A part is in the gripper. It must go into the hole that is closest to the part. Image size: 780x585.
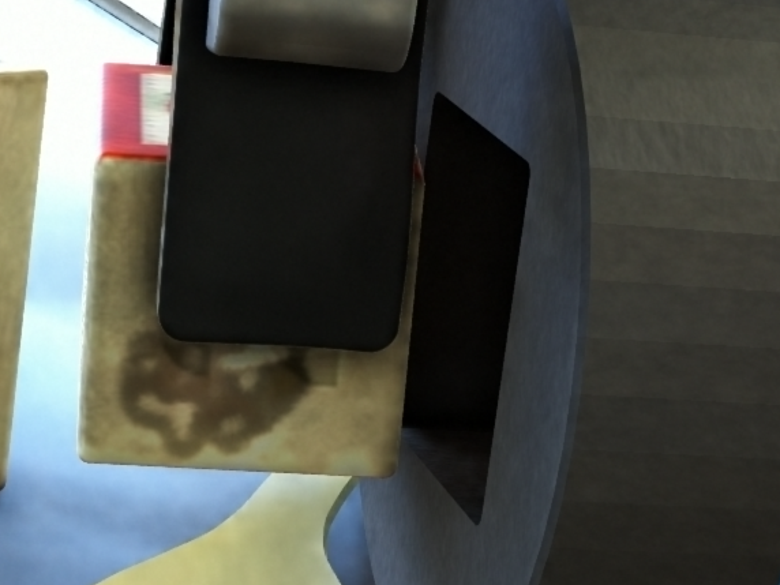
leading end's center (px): [400, 275]
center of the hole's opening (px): [456, 301]
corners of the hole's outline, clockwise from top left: [435, 83], [531, 165], [479, 535], [390, 422]
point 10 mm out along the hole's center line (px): [354, 295]
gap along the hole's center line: 4.4 mm
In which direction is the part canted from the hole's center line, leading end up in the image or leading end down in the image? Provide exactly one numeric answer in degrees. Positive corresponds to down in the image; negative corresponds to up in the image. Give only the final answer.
0
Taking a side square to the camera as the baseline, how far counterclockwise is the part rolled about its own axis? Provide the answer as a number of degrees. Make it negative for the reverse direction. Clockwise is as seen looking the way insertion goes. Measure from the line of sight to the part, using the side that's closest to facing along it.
-21
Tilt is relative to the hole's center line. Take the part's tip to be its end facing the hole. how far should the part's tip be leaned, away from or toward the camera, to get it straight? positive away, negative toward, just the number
+10°
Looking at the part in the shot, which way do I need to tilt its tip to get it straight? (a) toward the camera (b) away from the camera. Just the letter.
b
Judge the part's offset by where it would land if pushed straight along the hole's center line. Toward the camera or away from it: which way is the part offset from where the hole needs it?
Away
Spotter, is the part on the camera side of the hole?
No
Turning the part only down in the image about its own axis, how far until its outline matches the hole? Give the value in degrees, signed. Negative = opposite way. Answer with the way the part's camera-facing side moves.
-7
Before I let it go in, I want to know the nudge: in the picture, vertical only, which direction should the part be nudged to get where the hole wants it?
Down
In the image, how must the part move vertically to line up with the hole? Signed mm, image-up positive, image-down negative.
-2.2 mm
